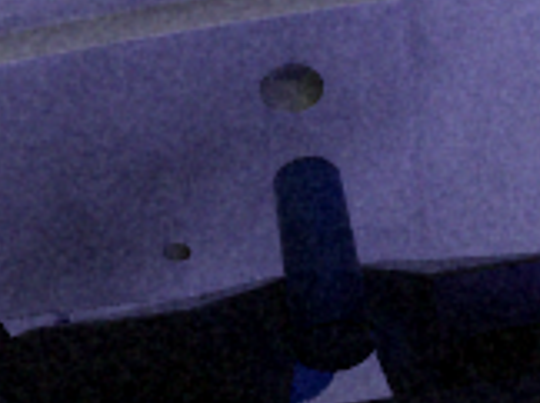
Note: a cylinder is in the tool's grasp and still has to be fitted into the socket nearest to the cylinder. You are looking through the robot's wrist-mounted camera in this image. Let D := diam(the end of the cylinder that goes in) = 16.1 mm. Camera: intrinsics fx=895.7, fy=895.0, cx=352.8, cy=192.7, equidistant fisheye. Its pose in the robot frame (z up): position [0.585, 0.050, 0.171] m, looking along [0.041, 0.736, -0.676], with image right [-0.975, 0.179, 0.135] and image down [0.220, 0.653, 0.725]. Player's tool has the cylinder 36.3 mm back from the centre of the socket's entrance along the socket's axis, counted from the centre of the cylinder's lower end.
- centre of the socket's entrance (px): [291, 89]
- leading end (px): [307, 181]
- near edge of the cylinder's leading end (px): [303, 155]
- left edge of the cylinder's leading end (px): [272, 186]
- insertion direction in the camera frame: [-0.13, -0.72, 0.68]
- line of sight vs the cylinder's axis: 41 degrees
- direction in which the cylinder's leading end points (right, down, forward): [-0.14, -0.66, 0.73]
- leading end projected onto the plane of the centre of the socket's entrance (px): [293, 82]

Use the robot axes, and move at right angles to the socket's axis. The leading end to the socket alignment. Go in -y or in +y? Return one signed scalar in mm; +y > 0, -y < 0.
2

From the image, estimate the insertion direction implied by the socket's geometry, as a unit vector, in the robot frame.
[0.00, 0.00, -1.00]

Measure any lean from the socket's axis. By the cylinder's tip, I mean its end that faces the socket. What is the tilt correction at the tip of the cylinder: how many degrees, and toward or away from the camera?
5° toward the camera

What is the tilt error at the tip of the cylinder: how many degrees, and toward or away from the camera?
5° away from the camera

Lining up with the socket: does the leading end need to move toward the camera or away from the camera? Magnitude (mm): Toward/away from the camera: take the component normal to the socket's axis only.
away, 2 mm

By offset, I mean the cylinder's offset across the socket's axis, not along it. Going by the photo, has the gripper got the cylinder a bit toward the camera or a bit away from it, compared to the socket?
A bit toward the camera, 2 mm.

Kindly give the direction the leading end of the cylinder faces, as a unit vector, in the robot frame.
[0.02, 0.08, -1.00]

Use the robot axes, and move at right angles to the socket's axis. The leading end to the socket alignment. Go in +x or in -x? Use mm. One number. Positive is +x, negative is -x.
1
